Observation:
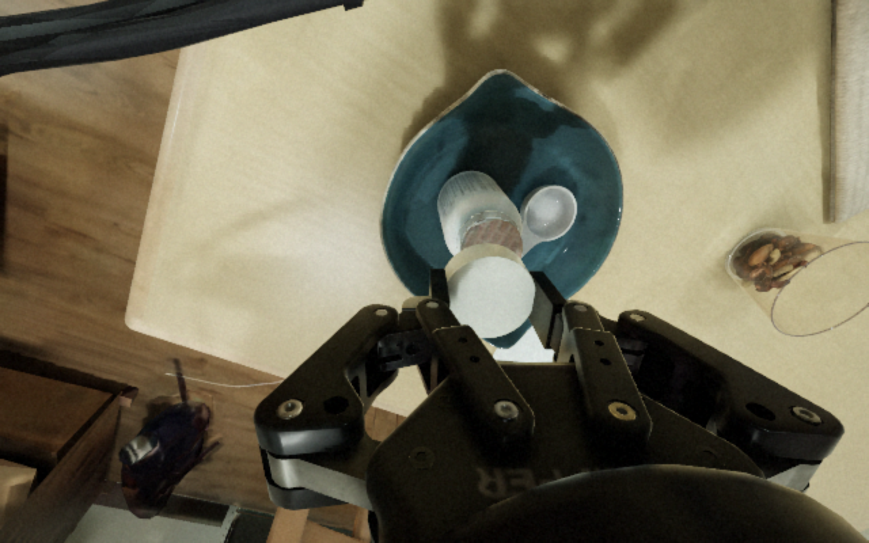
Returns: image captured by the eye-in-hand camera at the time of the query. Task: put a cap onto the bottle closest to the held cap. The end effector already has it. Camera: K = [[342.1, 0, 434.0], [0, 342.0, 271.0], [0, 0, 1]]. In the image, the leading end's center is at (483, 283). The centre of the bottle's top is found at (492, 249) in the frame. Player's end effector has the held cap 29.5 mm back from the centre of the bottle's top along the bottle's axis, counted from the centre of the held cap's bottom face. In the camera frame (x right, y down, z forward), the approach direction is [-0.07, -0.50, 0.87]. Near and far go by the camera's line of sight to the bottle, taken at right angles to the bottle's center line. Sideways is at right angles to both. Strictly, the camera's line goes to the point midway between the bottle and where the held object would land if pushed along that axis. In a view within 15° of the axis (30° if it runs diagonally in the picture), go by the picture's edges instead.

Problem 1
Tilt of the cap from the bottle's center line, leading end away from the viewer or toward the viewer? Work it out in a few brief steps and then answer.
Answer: If it were straight, the cap would be seen about 34° from end-on
It's seen about 28° from end-on
Its tail end leans 34 - 28 = 6° toward the viewer, so its leading end points away from the viewer
So: Away
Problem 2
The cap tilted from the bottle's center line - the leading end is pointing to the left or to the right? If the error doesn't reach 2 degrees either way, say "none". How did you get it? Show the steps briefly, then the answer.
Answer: Leading end at (483, 283)
10 mm back along its center line: (487, 293)
If it were straight, that would be at (487, 294)
The difference has a component of 0.1 px to the left
At about 2.08 px/mm, that's 0.1 / 2.08 = 0.0 mm
Its tail end leans asin(0.0 / 10) = 0° that way
So: none
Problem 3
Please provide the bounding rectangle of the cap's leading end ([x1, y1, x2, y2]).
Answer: [440, 243, 526, 320]
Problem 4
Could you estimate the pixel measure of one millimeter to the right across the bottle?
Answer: 1.8
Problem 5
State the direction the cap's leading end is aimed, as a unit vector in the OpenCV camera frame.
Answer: [-0.02, -0.41, 0.91]
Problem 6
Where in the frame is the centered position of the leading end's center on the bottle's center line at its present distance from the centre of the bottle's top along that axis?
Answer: (505, 275)
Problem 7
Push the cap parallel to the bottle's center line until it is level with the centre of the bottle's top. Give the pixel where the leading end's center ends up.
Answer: (474, 257)
